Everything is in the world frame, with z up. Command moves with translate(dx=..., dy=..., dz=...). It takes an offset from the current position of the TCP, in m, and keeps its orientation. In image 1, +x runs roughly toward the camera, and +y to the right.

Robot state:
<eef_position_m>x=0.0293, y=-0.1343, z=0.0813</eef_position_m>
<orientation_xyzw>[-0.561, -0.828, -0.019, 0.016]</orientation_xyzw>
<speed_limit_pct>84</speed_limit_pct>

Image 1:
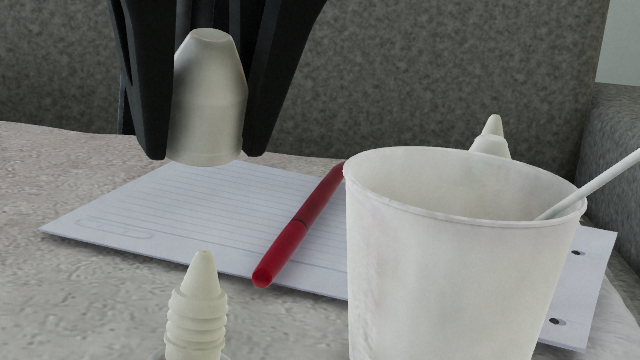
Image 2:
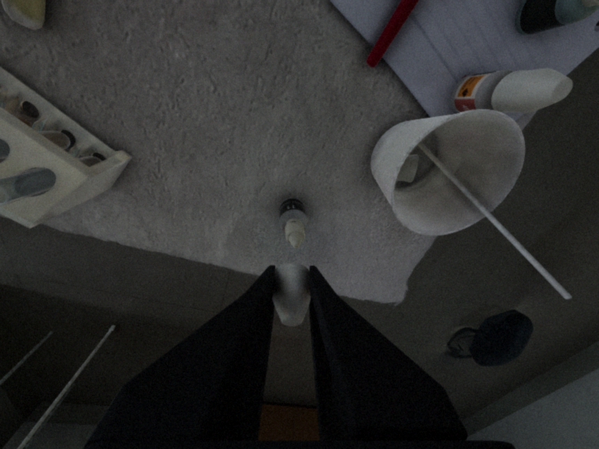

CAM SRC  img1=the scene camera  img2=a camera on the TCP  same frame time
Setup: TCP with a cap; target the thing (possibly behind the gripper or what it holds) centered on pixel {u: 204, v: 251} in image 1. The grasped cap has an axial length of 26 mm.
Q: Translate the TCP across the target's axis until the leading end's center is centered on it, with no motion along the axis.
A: translate(dx=-0.0011, dy=0.0036, dz=0.0000)
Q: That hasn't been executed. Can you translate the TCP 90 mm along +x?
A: translate(dx=0.0900, dy=0.0000, dz=0.0000)
